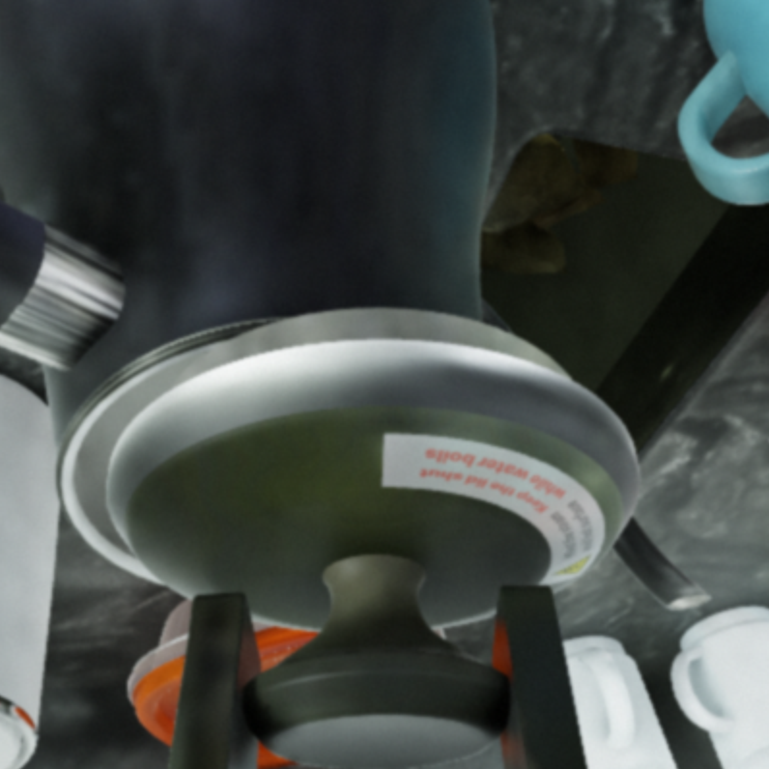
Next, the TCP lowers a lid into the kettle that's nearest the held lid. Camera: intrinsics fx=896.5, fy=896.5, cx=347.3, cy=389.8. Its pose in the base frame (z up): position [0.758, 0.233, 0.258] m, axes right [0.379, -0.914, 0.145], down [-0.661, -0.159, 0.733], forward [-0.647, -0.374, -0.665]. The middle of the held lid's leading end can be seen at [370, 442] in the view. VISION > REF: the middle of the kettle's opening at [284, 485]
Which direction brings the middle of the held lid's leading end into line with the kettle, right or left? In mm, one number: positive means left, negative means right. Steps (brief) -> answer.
Leading end at [370, 442], kettle at [284, 485]
Gap along the axis ≈ 8.0 mm
Pushed straight in, it lands at [362, 405]
Its miss has a component of 89.3 px right
Scale that way ≈ 5.63 px/mm
Offset = 89.3 / 5.63 = 15.9 mm
So: 15.9
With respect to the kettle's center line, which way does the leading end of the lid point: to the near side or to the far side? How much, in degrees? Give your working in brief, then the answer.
If it were straight, the lid would be seen about 52° from end-on
It's seen about 58° from end-on
Its rear end leans 58 - 52 = 6° to the far side, so its leading end points to the near side
So: near side, 6°
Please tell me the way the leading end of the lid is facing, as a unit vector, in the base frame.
[0.16, -0.07, -0.98]
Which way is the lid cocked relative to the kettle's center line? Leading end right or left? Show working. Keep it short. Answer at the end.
Leading end at [370, 442]
30 mm back along its center line: [375, 618]
If it were straight, that would be at [404, 604]
The difference has a component of 29.5 px left
At about 6.95 px/mm, that's 29.5 / 6.95 = 4.2 mm
Its rear end leans asin(4.2 / 30) = 8° that way, so its leading end points right
So: right
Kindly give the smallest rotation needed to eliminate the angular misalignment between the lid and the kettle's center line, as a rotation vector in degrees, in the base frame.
[4, 10, 0]
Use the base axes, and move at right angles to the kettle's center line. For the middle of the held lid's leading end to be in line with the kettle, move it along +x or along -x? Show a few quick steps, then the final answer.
Move right ≈ -15.9 mm, along [0.45, -0.89, 0.00]
Move to the far side ≈ 18.9 mm, along [-0.89, -0.45, 0.00]
x: -15.9 × 0.45 + 18.9 × -0.89 = -24.0 mm
So: -x
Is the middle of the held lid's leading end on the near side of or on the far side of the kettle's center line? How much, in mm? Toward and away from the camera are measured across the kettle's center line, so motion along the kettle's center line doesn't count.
near side, 18.9 mm
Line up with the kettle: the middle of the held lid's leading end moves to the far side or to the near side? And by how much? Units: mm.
far side, 18.9 mm
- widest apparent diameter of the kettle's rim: 413 px
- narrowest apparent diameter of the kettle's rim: 248 px
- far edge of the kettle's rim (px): [307, 587]
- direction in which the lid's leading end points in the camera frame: [-0.01, -0.82, 0.57]
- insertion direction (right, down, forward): [-0.14, -0.73, 0.66]
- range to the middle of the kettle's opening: 16.8 cm
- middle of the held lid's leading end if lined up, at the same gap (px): [289, 521]
